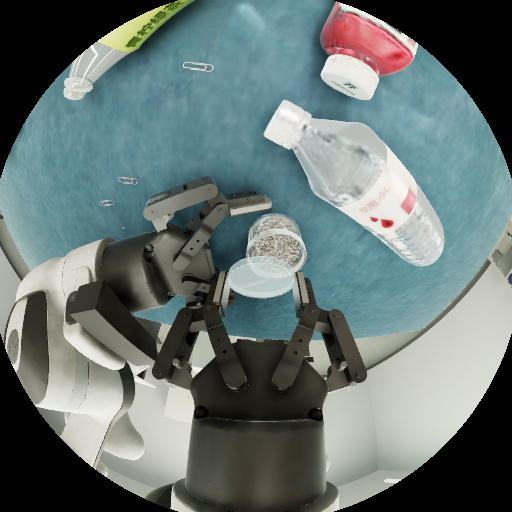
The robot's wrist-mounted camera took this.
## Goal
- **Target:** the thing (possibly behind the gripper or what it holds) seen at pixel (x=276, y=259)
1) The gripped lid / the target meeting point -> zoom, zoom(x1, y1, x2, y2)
zoom(200, 210, 330, 340)
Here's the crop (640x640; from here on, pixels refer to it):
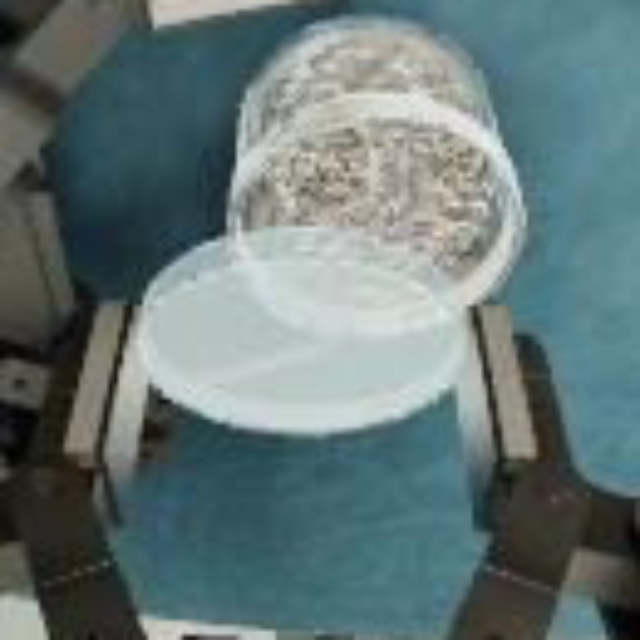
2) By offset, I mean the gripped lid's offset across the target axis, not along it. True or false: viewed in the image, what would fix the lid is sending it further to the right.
True
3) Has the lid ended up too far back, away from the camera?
Yes
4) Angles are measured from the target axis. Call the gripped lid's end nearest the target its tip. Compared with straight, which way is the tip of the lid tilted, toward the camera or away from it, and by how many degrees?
Toward the camera, 10°
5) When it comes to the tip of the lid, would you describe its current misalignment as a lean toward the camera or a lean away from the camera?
Toward
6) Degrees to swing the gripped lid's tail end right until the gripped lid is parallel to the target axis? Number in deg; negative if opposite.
+1
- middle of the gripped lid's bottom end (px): (302, 329)
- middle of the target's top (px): (376, 241)
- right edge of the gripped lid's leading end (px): (464, 324)
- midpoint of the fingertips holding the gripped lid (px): (301, 344)
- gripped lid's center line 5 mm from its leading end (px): (302, 351)
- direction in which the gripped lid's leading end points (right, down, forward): [0.03, -0.77, 0.64]
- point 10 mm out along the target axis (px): (380, 277)
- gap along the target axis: 12.6 mm
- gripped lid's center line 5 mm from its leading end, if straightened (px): (302, 348)
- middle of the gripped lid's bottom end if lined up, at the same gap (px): (380, 287)
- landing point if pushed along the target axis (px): (302, 283)
